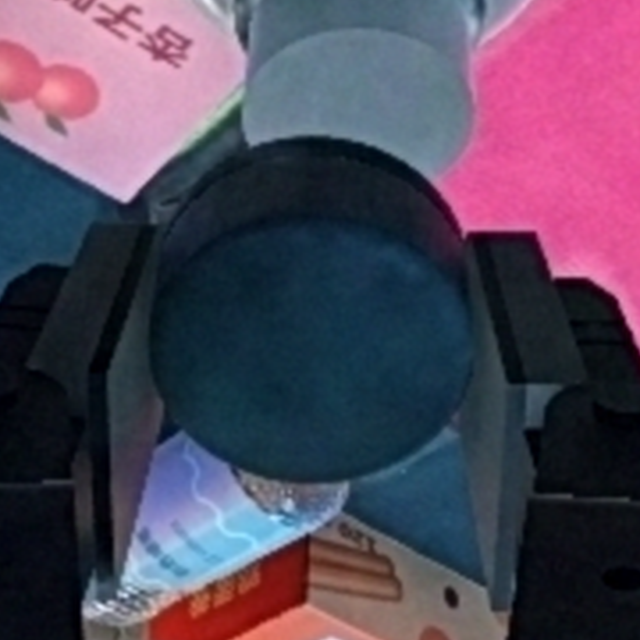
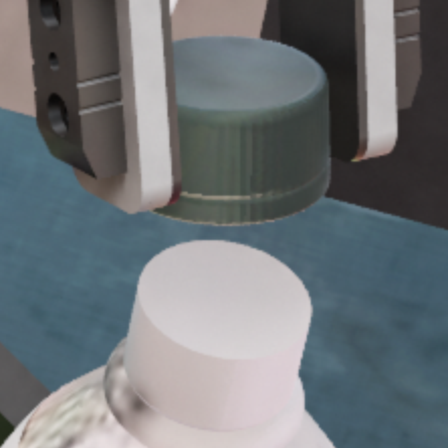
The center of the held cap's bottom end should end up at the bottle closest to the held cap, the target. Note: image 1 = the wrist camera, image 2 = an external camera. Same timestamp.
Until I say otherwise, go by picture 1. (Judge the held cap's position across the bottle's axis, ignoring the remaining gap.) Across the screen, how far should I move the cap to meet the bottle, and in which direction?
4.5 mm to the right

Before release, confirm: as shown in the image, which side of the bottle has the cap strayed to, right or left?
Left

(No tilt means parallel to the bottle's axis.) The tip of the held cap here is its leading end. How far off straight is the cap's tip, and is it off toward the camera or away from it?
17°, away from the camera

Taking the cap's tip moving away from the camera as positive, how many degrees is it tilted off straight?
17°
